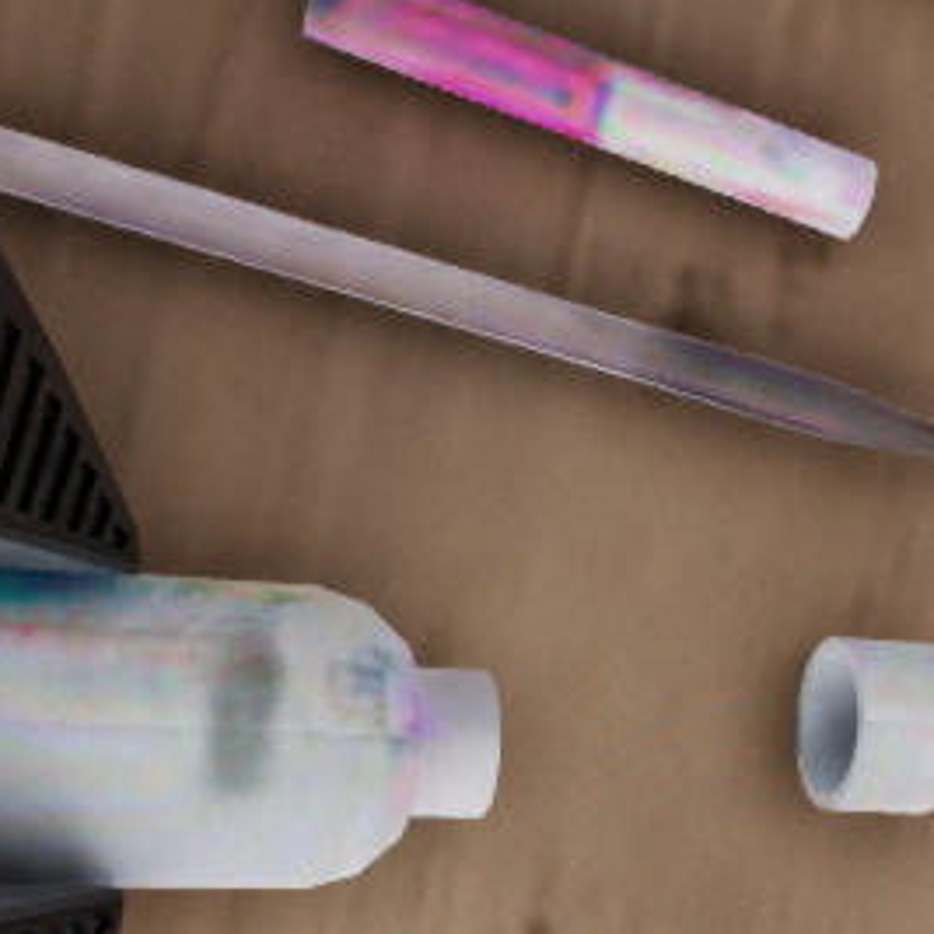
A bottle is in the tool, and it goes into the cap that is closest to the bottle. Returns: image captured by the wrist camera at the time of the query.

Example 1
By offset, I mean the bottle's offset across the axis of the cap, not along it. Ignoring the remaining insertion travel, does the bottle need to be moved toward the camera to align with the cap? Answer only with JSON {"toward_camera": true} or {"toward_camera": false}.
{"toward_camera": false}
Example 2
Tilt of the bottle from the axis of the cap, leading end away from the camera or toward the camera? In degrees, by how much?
away, 1°
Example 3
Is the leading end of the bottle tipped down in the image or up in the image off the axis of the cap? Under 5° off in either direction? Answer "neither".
neither
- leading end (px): (480, 744)
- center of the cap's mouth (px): (828, 723)
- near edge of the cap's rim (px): (858, 723)
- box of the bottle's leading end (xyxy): [462, 670, 500, 817]
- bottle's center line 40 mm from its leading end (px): (83, 728)
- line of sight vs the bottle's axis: 75°
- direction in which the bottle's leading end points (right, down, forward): [0.92, 0.04, 0.38]
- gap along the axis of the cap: 41.4 mm
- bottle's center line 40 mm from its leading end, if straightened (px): (83, 724)
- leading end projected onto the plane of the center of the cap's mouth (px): (841, 762)
